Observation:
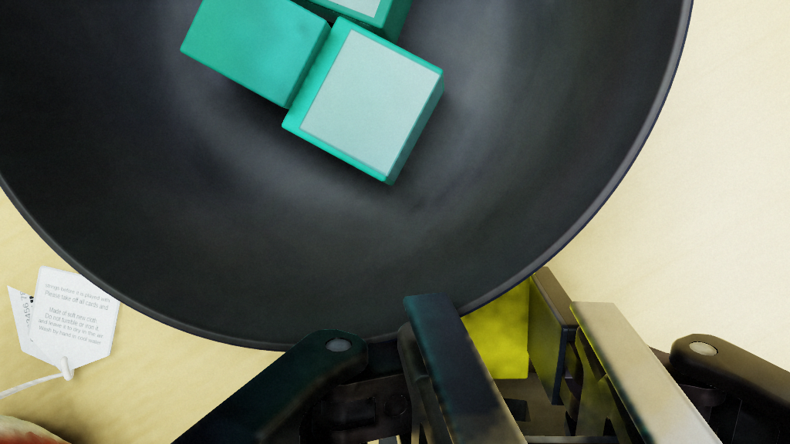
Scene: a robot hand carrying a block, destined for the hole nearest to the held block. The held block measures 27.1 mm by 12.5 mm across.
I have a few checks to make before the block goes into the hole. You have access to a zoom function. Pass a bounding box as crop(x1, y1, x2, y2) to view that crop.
crop(330, 234, 540, 444)
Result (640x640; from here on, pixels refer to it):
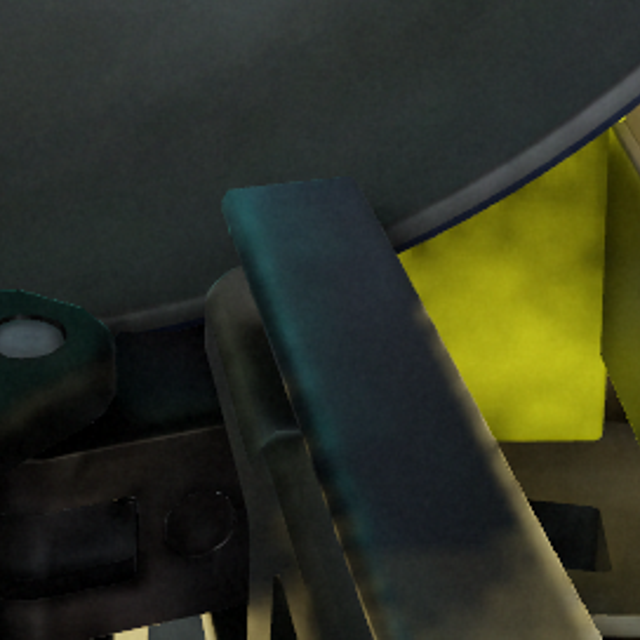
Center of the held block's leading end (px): (444, 420)
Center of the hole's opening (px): (438, 520)
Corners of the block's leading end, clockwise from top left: (290, 398), (557, 396), (604, 443), (318, 446)
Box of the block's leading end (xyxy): [290, 396, 604, 446]
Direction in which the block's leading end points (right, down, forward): [-0.05, 0.99, 0.10]
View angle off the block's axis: 70.5°
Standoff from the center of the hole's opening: 7.4 mm
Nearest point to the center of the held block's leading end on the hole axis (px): (444, 441)
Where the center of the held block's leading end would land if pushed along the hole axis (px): (439, 496)
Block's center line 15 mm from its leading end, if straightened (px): (454, 264)
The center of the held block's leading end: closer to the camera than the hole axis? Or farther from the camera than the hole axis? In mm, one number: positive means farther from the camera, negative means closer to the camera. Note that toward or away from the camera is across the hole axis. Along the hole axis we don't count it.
+6.0
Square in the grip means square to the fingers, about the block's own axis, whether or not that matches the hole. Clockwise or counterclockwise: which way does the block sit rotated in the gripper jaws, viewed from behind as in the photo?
Counterclockwise
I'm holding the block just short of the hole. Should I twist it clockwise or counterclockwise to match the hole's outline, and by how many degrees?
Clockwise, 17.4 degrees.
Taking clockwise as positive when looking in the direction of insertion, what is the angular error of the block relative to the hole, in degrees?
-17.4°
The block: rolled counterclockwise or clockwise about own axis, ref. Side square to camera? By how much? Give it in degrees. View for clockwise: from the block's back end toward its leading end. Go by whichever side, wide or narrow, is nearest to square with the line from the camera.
Counterclockwise, 17.8°
